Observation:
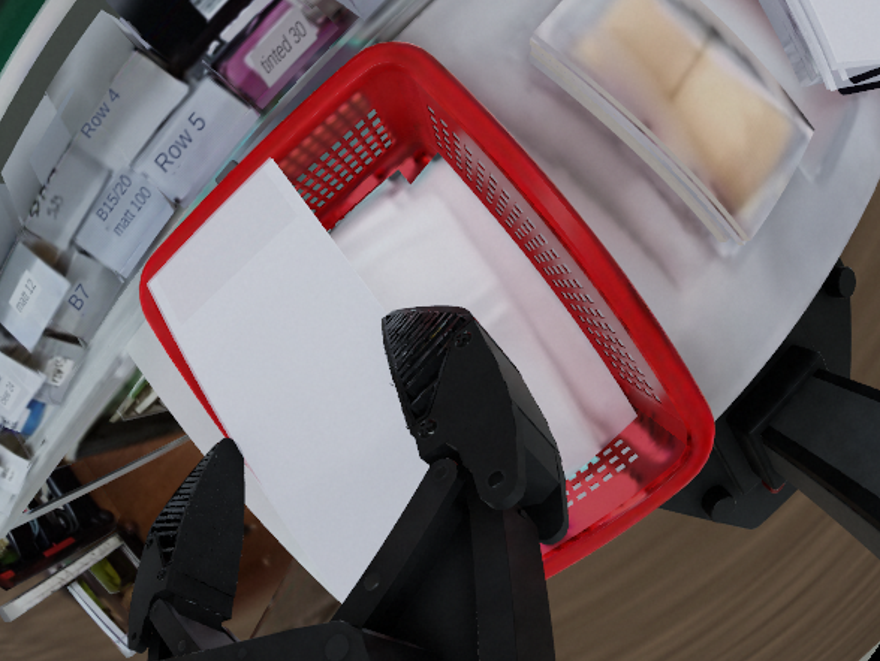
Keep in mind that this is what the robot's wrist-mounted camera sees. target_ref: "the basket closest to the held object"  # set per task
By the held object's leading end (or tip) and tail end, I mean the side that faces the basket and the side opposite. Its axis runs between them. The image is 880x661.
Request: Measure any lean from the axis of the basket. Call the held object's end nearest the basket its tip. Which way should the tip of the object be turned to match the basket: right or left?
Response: Left
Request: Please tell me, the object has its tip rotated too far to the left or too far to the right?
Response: Too far to the right.
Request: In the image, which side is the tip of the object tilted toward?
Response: Right
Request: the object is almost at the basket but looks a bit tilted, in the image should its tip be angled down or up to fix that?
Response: its tip should be angled up.
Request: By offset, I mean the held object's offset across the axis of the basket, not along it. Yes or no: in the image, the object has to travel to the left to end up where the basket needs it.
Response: No
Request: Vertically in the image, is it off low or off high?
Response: Low
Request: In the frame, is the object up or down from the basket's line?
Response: It's down from the line in the frame.
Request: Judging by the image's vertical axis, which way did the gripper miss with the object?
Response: Down
